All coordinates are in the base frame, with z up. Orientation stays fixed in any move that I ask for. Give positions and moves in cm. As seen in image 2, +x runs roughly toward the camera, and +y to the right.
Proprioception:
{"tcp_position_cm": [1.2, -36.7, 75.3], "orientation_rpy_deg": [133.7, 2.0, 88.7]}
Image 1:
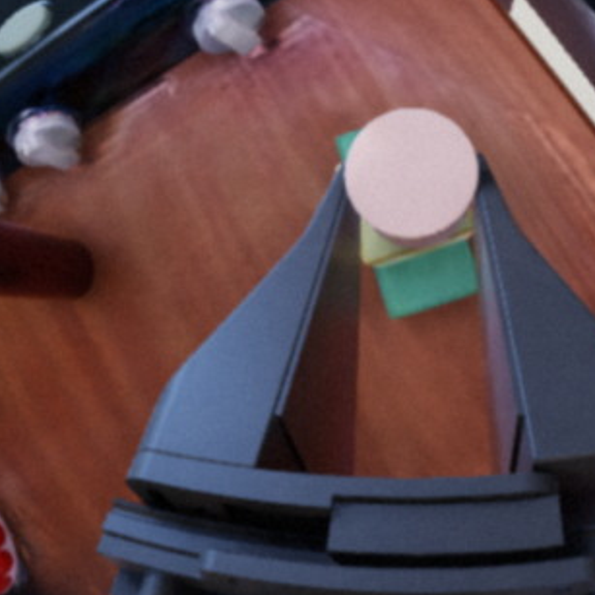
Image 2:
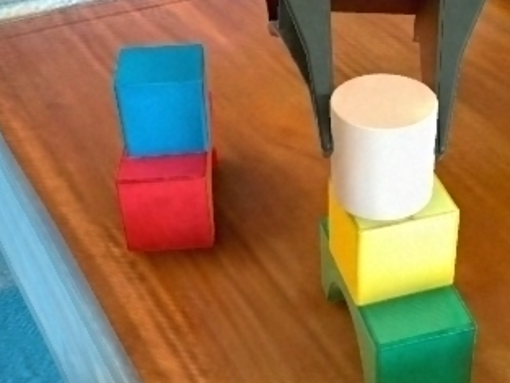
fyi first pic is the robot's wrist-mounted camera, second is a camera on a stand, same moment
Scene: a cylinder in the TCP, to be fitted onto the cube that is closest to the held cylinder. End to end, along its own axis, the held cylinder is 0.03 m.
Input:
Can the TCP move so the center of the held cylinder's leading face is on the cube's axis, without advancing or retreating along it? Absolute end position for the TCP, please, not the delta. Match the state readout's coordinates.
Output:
[1.2, -36.4, 75.3]
